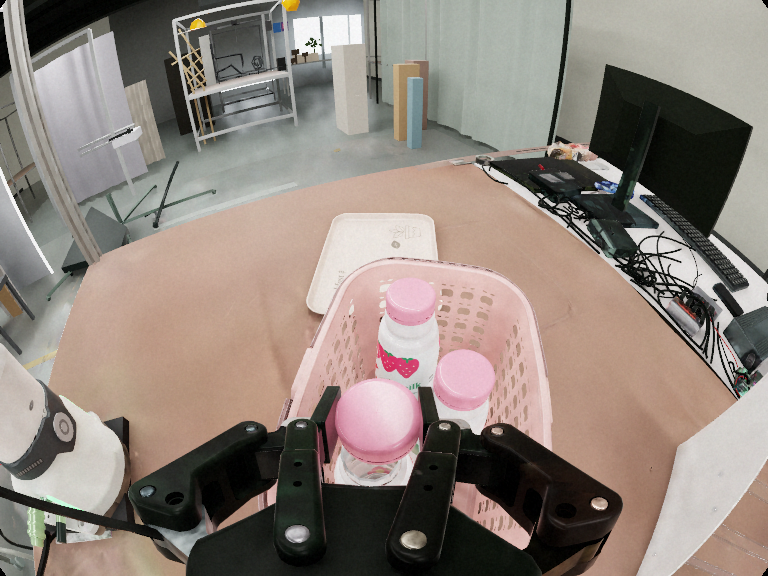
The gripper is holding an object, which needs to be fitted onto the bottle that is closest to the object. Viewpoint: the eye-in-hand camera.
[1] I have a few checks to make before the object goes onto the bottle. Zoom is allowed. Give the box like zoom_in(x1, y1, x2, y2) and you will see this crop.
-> zoom_in(310, 360, 470, 520)
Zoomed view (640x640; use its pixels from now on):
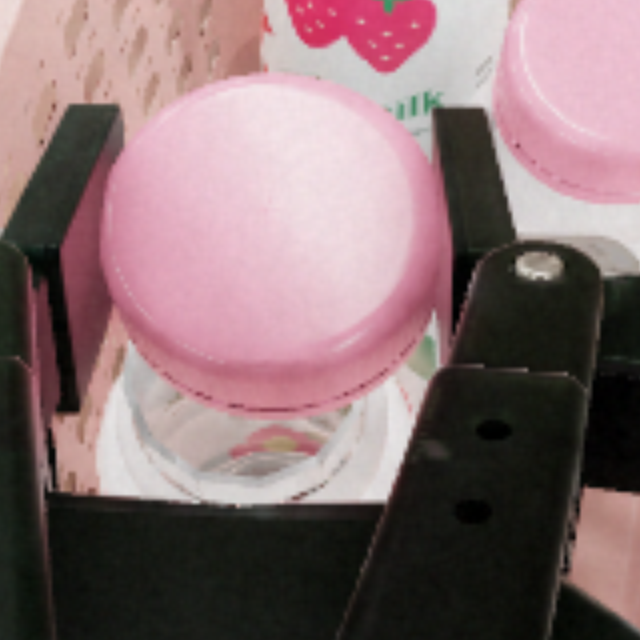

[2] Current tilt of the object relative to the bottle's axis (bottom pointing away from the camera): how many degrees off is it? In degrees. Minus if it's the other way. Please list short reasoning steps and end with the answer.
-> Bottom at [276, 267]
10 mm back along its center line: [272, 234]
If it were straight, that would be at [273, 235]
The difference has a component of 1.1 px away from the camera
At about 7.68 px/mm, that's 1.1 / 7.68 = 0.1 mm
Its rear end leans asin(0.1 / 10) = 1° that way, so its bottom points toward the camera
Answer: -1

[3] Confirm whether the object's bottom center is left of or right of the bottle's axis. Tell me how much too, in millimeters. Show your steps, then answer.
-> Bottom at [276, 267], bottle at [243, 372]
Gap along the axis ≈ 28.3 mm
Pushed straight on, it lands at [282, 341]
Its miss has a component of 42.7 px right
Scale that way ≈ 7.14 px/mm
Offset = 42.7 / 7.14 = 6.0 mm
Answer: right, 6.0 mm

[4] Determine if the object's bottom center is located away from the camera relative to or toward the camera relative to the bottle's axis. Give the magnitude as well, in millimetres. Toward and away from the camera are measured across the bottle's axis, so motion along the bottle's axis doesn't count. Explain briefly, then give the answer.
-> Bottom at [276, 267], bottle at [243, 372]
Gap along the axis ≈ 28.3 mm
Pushed straight on, it lands at [282, 341]
Its miss has a component of 26.0 px away from the camera
Scale that way ≈ 6.51 px/mm
Offset = 26.0 / 6.51 = 4.0 mm
Answer: away, 4.0 mm

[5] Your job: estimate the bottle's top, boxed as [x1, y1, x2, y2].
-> [122, 264, 365, 485]

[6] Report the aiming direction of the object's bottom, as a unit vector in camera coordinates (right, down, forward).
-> [0.04, 0.74, 0.68]

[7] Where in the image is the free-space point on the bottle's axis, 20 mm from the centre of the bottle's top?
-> [235, 325]

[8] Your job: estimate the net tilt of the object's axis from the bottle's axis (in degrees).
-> 1°
